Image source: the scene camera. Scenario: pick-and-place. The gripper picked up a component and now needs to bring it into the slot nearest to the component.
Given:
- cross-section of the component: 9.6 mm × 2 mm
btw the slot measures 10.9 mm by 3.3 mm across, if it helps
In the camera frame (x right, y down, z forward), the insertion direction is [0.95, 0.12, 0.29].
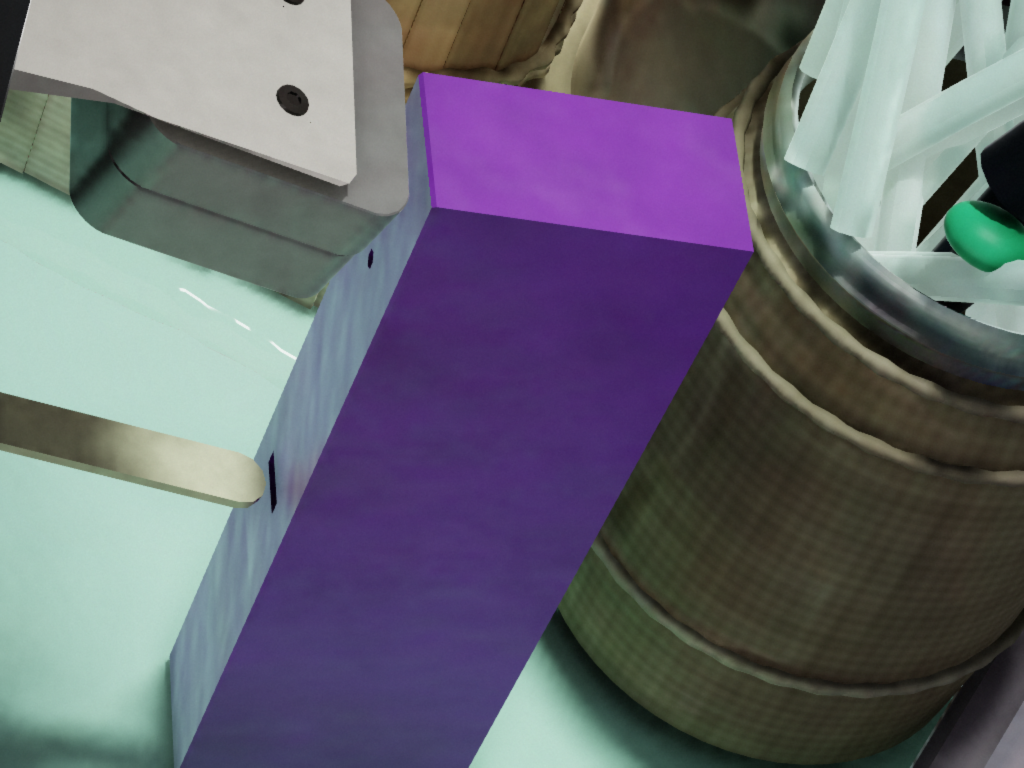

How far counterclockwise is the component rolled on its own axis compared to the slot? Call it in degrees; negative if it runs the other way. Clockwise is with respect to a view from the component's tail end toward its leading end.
-5
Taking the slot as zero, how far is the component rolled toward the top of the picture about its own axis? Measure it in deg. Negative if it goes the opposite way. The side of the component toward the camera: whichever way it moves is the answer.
-5
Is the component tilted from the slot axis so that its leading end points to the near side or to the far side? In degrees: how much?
Far side, 8°
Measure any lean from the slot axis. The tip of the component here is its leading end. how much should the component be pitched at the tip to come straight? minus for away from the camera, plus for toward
+8°
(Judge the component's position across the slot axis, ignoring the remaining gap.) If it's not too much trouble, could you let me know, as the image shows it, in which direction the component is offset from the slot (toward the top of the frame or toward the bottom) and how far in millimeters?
Toward the bottom of the frame, 1 mm
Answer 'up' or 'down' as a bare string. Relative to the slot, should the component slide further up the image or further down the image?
up
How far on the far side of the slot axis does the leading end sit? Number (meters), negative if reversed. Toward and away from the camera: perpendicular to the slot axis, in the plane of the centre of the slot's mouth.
-0.003
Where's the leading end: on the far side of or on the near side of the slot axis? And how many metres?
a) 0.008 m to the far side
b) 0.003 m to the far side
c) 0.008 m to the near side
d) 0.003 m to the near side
d
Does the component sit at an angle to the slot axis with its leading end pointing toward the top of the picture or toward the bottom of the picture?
Down
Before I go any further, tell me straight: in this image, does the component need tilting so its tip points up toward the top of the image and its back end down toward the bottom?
Yes
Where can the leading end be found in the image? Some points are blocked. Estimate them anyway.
(263, 486)
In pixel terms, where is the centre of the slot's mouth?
(272, 482)
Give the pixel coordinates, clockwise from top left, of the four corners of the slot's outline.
(273, 450), (276, 503), (271, 514), (268, 462)
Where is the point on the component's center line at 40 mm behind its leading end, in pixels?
(36, 430)
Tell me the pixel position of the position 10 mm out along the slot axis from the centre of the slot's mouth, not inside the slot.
(213, 475)
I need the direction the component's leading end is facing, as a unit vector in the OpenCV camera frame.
[0.88, 0.24, 0.41]
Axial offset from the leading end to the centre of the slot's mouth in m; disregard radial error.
0.002 m
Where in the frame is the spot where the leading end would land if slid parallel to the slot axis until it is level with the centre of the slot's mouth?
(276, 488)
